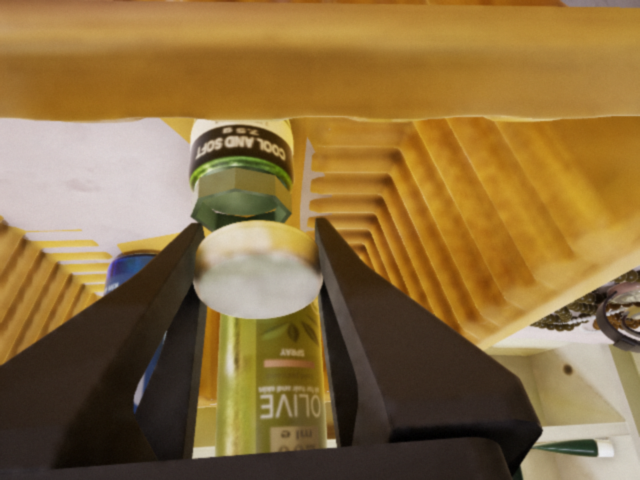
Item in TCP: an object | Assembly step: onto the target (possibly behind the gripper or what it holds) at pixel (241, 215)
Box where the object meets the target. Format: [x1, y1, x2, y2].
[120, 120, 330, 330]
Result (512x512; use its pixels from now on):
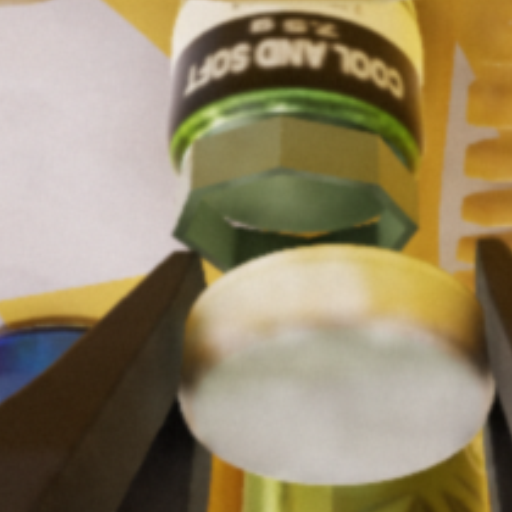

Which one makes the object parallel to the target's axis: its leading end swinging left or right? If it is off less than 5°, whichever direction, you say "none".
none

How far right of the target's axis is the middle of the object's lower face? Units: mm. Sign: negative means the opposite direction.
4.8

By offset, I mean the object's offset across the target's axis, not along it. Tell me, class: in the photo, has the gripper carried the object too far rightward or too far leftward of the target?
It has carried it too far rightward.

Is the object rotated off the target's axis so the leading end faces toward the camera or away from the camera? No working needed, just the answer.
away

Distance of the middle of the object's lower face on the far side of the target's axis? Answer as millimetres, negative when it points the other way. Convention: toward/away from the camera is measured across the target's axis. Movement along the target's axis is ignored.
0.4
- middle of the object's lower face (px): (339, 341)
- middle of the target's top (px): (296, 233)
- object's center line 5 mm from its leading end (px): (339, 380)
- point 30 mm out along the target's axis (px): (290, 497)
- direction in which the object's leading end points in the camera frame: [-0.08, -0.78, 0.62]
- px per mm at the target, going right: 9.1
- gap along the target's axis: 12.9 mm
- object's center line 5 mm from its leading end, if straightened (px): (339, 385)
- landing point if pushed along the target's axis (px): (339, 236)
